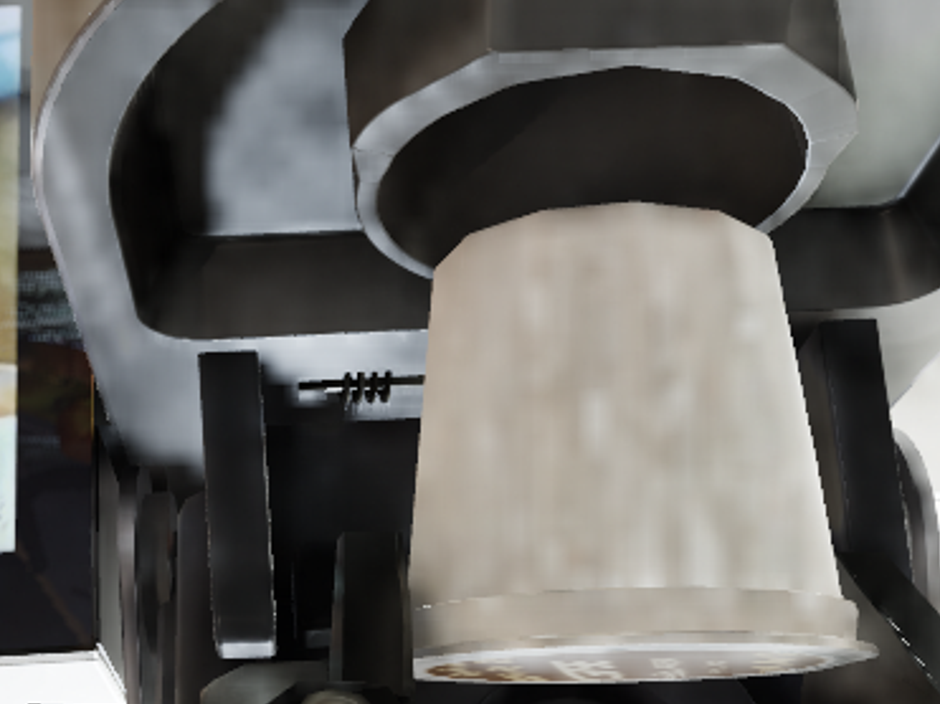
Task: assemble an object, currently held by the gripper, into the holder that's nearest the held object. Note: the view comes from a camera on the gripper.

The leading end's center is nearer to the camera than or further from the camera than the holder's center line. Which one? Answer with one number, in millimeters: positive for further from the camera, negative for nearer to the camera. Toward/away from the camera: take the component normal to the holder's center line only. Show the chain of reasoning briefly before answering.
Leading end at (602, 262), holder at (588, 187)
Gap along the axis ≈ 6.9 mm
Pushed straight in, it lands at (594, 207)
Its miss has a component of 20.0 px further from the camera
Scale that way ≈ 4.52 px/mm
Offset = 20.0 / 4.52 = 4.4 mm
So: 4.4

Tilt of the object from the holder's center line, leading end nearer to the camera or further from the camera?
Nearer

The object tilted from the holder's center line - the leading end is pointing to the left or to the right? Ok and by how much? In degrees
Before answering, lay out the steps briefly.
Leading end at (602, 262)
30 mm back along its center line: (616, 531)
If it were straight, that would be at (639, 520)
The difference has a component of 24.4 px to the left
At about 9.72 px/mm, that's 24.4 / 9.72 = 2.5 mm
Its tail end leans asin(2.5 / 30) = 5° that way, so its leading end points to the right
So: Right, 5°

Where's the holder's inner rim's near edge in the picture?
(571, 67)

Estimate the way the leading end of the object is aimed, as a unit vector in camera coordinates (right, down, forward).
[-0.02, -0.98, 0.20]

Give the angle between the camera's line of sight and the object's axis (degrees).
71°

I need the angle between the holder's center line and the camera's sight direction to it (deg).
60°

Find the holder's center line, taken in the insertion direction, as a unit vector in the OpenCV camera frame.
[-0.07, -0.94, 0.34]
